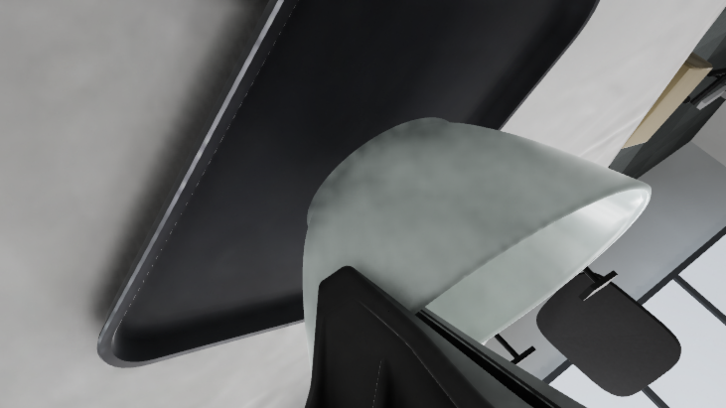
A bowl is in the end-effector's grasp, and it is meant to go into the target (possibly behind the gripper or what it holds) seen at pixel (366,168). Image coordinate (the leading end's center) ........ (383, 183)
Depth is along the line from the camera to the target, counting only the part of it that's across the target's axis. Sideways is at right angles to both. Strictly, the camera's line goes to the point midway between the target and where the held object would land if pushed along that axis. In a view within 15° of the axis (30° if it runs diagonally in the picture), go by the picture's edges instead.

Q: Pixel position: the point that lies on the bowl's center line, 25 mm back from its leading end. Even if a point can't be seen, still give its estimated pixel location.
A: (423, 237)
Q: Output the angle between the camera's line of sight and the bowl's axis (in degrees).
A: 64°
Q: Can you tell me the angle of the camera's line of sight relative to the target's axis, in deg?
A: 62°
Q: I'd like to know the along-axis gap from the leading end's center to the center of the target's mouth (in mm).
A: 12.8 mm
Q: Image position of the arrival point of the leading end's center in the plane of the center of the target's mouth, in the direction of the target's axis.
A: (362, 160)
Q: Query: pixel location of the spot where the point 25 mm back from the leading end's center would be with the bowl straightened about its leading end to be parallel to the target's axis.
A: (429, 233)
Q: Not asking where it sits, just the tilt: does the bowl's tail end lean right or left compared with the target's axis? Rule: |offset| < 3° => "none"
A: Left
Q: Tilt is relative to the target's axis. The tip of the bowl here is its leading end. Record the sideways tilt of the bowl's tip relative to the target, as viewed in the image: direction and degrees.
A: Right, 6°
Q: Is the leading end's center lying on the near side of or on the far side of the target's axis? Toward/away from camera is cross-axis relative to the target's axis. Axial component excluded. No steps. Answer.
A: Near side
